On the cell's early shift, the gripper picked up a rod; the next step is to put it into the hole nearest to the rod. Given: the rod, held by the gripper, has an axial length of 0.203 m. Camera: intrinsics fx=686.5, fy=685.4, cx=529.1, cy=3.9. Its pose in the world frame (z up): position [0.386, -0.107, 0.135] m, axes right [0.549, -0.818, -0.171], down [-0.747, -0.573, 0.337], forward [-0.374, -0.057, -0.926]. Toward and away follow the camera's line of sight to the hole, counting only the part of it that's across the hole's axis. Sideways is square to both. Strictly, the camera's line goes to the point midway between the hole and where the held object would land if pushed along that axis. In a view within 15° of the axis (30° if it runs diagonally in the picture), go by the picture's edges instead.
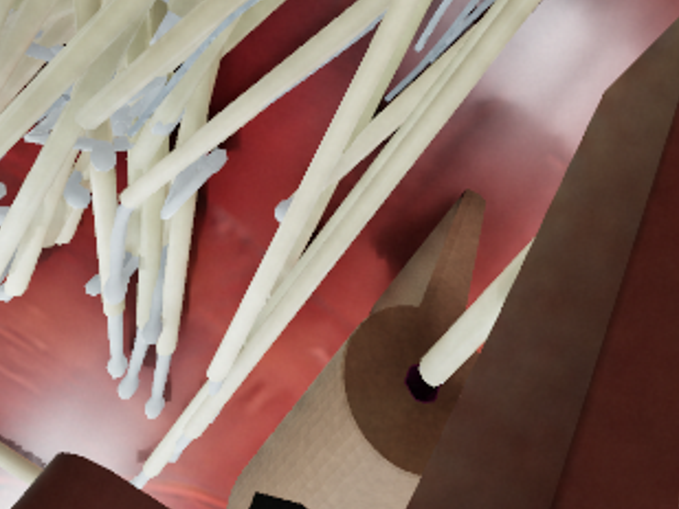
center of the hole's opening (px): [422, 383]
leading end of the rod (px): [432, 370]
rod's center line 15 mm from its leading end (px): [481, 319]
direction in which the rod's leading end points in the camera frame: [-0.56, 0.74, 0.38]
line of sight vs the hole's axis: 41°
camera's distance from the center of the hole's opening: 13.5 cm
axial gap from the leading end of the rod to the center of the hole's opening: 6.8 mm
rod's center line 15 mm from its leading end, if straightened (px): [480, 317]
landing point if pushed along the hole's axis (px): [412, 392]
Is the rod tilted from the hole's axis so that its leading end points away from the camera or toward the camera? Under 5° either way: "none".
none
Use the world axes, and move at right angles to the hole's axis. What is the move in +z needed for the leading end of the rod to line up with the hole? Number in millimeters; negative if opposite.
-2.6
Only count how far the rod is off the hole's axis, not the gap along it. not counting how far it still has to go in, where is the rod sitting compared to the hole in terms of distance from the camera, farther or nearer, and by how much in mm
nearer, 2.8 mm
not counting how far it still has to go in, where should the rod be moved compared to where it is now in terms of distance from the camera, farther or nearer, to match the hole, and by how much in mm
farther, 2.8 mm
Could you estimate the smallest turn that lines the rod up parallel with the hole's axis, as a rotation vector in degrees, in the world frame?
[0, 1, 1]
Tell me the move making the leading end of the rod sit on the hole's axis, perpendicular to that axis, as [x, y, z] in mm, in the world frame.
[0.0, -1.1, -2.6]
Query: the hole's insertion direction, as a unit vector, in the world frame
[-1.00, 0.00, 0.00]
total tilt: 1°
